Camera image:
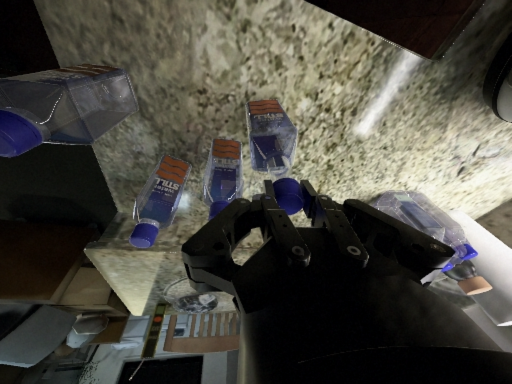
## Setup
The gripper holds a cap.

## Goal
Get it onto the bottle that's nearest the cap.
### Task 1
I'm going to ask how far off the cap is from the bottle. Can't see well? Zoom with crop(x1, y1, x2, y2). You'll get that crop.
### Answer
crop(240, 130, 340, 230)
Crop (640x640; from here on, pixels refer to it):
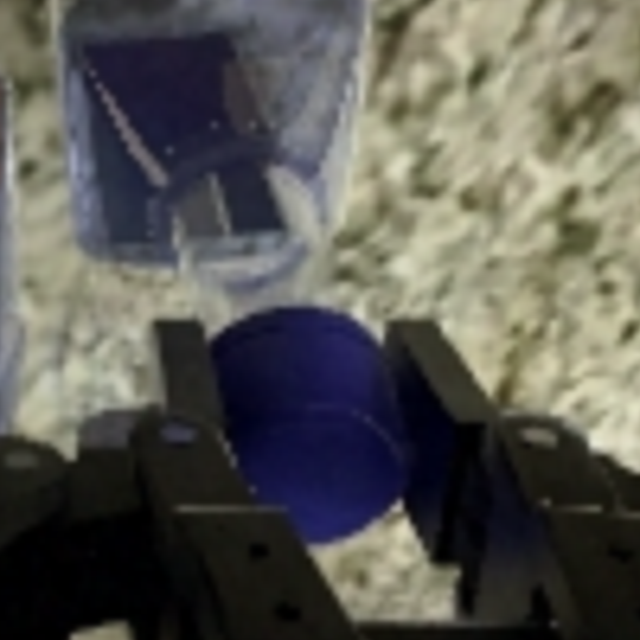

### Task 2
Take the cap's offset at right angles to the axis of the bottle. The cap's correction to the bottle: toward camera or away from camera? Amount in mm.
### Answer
Toward camera, 6.7 mm.

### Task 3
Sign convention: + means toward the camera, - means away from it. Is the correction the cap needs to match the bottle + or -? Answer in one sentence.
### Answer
The correction is +.

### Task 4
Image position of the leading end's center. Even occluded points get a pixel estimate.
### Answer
[287, 383]

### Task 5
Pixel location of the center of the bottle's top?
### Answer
[263, 291]

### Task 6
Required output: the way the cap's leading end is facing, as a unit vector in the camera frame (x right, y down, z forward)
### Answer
[0.00, -0.69, 0.72]

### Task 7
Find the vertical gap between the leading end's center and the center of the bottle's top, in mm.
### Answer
15.6 mm

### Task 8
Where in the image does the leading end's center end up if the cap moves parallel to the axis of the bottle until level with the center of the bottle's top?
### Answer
[267, 322]

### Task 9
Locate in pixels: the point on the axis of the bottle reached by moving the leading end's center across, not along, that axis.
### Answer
[283, 351]
